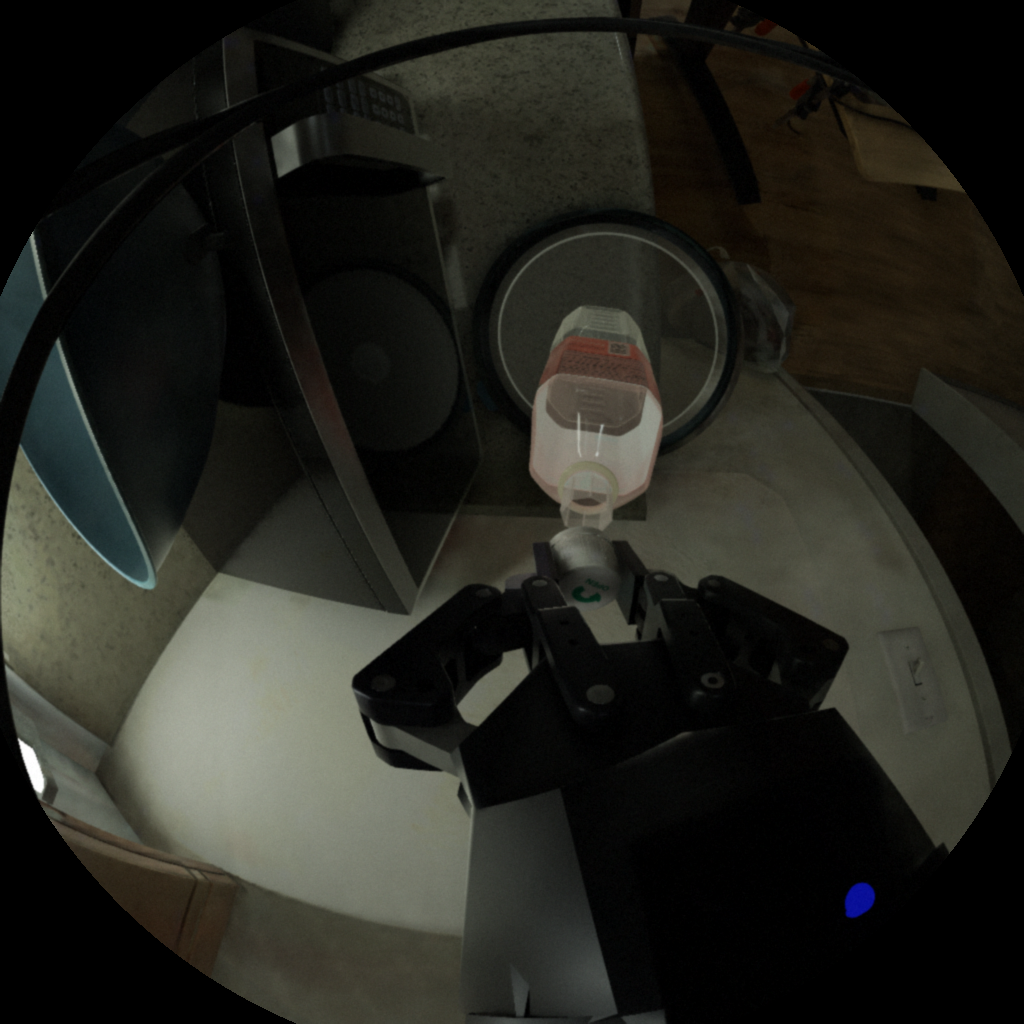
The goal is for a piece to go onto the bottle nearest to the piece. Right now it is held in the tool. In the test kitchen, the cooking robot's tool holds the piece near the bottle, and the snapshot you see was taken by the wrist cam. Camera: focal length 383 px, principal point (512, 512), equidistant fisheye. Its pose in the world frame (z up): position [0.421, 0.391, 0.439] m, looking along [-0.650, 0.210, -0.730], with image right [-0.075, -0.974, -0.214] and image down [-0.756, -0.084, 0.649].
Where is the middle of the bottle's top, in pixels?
(586, 515)
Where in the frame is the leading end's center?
(578, 552)
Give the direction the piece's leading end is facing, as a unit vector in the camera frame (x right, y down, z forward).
[-0.01, -0.61, 0.79]
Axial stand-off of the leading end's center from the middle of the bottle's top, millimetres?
18.2 mm
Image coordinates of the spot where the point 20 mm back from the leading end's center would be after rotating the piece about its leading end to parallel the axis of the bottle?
(573, 586)
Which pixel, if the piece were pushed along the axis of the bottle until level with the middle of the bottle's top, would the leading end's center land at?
(581, 525)
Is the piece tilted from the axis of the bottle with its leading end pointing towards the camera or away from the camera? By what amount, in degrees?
away, 4°
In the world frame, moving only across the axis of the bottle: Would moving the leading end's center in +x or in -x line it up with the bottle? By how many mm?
+x, 6.1 mm
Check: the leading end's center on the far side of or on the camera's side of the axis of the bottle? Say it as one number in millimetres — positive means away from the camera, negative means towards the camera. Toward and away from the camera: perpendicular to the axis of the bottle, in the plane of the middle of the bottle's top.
6.2
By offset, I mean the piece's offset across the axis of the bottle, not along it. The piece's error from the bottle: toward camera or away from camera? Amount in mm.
Away from camera, 6.2 mm.
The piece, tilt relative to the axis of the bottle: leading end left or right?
left
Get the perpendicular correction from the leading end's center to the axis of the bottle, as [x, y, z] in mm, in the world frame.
[6.1, -2.0, 0.0]
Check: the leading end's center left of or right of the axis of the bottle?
left
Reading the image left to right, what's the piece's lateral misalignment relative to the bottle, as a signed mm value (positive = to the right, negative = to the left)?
-1.8 mm
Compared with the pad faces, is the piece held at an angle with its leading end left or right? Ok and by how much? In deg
0°
